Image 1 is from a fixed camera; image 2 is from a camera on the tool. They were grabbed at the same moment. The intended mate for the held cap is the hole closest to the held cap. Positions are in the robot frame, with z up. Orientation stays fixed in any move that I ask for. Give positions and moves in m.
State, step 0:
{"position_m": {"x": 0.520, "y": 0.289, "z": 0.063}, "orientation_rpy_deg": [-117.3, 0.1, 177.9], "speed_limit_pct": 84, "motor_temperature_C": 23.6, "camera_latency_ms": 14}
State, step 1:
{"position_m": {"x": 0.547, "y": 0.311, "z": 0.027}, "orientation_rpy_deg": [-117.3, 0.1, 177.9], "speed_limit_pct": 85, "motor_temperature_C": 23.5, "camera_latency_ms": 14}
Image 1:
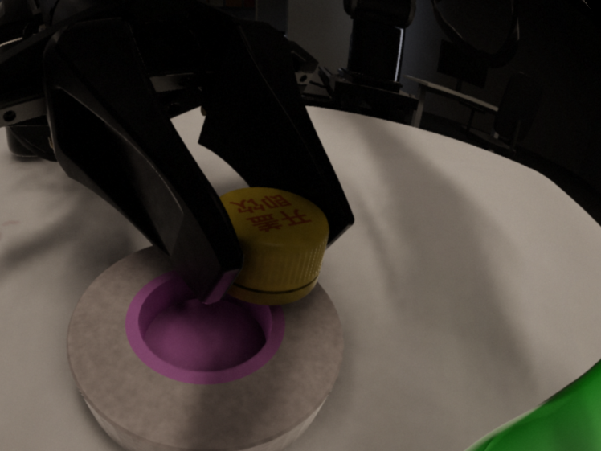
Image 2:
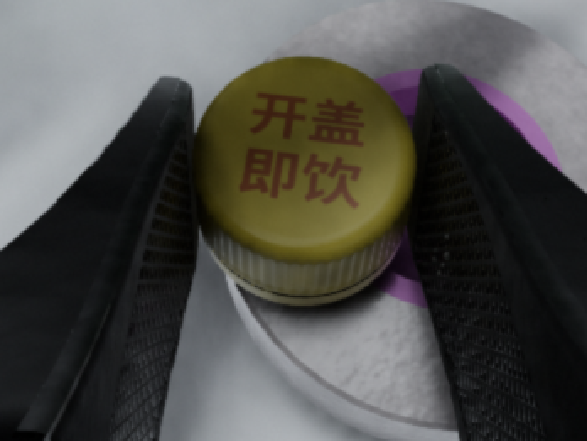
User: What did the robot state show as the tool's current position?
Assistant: {"x": 0.547, "y": 0.311, "z": 0.027}

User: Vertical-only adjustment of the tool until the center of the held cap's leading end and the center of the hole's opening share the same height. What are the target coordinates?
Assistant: {"x": 0.547, "y": 0.311, "z": 0.023}
